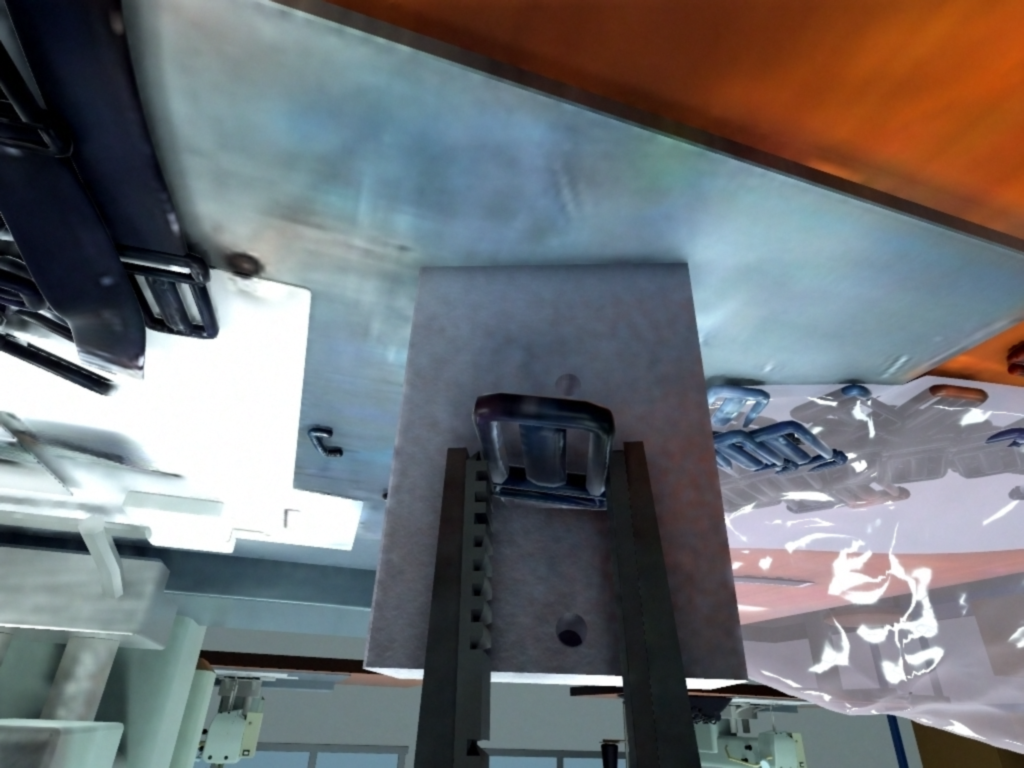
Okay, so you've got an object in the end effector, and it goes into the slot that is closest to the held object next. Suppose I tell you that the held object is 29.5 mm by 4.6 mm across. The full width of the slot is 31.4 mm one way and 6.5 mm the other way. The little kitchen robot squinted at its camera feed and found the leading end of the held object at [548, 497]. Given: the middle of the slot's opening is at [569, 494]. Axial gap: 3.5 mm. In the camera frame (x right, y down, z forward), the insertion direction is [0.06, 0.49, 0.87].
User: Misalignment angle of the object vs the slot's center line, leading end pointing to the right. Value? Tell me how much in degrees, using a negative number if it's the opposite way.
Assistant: 1
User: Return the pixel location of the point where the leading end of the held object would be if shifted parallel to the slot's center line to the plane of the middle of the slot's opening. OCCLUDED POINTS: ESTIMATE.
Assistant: [548, 502]
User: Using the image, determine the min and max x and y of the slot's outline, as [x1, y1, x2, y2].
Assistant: [500, 480, 638, 509]
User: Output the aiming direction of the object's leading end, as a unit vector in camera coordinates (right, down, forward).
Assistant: [0.08, 0.50, 0.86]
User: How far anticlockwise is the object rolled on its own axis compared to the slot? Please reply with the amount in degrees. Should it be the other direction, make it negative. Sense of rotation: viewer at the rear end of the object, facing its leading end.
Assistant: -7
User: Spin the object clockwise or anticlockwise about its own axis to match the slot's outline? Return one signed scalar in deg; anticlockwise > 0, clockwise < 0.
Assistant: 7
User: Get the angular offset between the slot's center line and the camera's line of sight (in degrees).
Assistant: 19°
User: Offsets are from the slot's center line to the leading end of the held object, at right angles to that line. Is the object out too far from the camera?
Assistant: No
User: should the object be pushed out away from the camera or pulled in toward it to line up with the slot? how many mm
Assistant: pushed out away from the camera, 2.0 mm
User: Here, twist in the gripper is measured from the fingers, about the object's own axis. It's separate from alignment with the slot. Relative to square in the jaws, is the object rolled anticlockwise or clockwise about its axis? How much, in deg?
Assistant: clockwise, 9°
